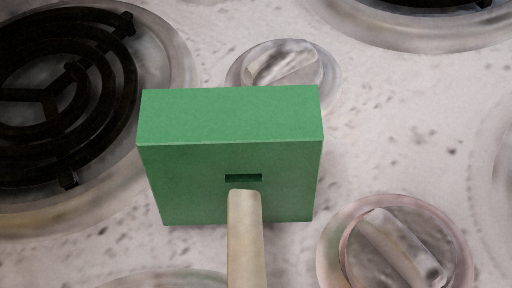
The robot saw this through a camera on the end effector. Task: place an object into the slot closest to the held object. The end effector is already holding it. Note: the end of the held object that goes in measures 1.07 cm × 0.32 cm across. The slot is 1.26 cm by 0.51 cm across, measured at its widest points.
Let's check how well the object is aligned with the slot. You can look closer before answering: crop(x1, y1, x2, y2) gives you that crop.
crop(150, 128, 310, 288)
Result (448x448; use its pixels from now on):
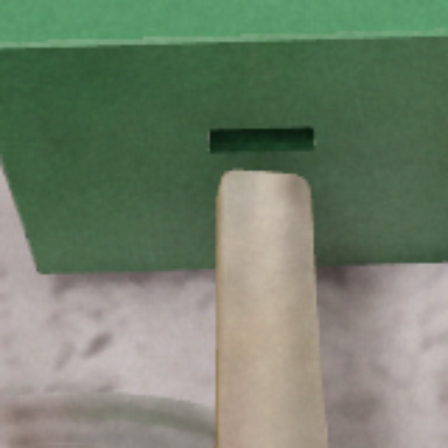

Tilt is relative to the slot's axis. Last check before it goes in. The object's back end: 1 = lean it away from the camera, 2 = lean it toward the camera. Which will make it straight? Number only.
2

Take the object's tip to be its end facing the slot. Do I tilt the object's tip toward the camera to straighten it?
No.

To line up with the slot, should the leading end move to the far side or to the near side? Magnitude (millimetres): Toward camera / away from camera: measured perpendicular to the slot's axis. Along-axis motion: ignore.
far side, 2.4 mm

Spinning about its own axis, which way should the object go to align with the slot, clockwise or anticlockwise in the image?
It should go anticlockwise.

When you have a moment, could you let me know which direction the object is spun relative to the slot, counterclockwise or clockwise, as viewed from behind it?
Clockwise
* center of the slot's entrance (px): (261, 140)
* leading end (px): (263, 178)
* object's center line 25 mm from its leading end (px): (263, 389)
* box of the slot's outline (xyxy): [206, 127, 314, 153]
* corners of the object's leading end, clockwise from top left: (221, 169), (310, 174), (305, 186), (217, 181)
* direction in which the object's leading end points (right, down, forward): [-0.01, -0.85, 0.52]
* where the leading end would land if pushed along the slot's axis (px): (263, 129)
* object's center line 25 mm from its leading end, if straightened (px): (265, 382)
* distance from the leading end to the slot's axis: 2.4 mm
